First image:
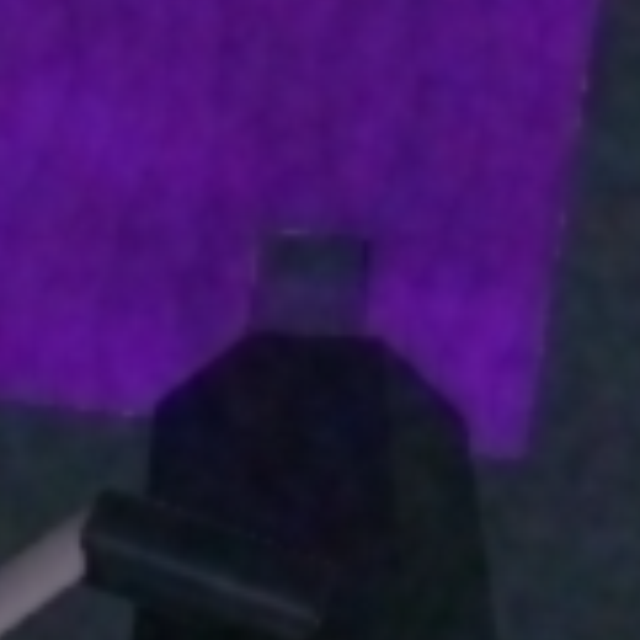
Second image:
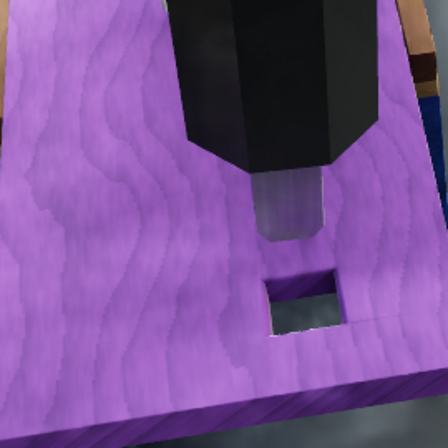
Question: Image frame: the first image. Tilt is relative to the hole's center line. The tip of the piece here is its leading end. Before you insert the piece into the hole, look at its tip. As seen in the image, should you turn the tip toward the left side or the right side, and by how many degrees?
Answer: The right side, 5 degrees
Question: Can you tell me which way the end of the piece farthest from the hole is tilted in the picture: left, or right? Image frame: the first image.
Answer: Right
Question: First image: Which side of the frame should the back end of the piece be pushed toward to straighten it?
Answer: Left
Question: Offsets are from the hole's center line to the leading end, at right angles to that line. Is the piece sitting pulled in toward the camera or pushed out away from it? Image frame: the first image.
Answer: Pulled in toward the camera, 4.6 mm.
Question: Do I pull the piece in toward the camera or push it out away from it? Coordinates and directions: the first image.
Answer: Push it out away from the camera, 4.6 mm.
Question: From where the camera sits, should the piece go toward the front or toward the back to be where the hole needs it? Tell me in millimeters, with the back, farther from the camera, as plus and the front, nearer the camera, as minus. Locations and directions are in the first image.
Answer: +4.6 mm
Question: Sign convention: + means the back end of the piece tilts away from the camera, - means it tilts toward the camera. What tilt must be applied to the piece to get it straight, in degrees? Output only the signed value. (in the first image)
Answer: -2
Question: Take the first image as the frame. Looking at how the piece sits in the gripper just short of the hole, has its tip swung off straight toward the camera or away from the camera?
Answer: Its tip has swung 2° toward the camera.
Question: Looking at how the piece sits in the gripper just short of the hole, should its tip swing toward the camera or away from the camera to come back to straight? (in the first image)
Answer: Its tip should swing 2° away from the camera.
